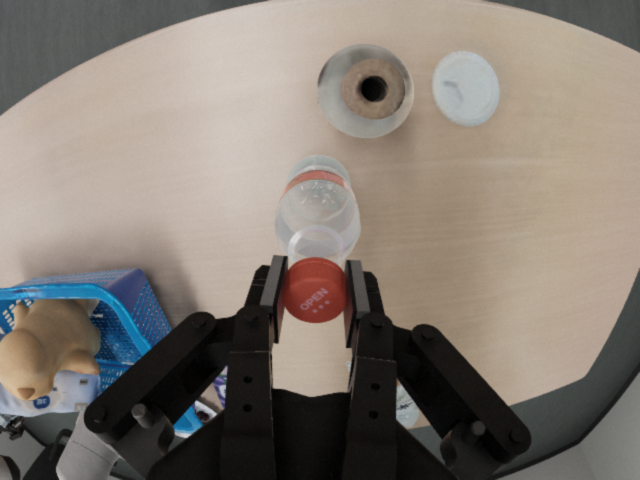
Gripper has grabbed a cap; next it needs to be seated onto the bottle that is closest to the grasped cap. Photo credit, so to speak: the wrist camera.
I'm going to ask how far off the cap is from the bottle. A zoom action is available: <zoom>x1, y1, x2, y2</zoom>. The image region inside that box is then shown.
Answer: <zoom>250, 200, 370, 320</zoom>
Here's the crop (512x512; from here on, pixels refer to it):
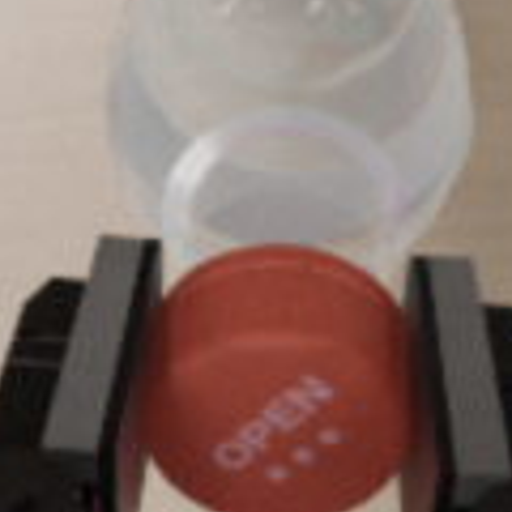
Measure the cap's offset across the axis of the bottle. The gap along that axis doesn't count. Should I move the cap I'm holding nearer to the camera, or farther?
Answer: I should move it nearer.
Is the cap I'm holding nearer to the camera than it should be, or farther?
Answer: It's farther than it should be.
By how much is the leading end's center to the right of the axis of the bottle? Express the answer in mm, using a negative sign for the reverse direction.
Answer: -0.2
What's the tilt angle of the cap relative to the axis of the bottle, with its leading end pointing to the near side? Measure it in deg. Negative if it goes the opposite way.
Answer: 6
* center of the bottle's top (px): (284, 224)
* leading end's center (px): (280, 348)
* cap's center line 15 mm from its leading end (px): (275, 441)
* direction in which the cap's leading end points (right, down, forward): [0.02, -0.53, 0.85]
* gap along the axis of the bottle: 25.4 mm
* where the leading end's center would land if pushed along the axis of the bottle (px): (283, 236)
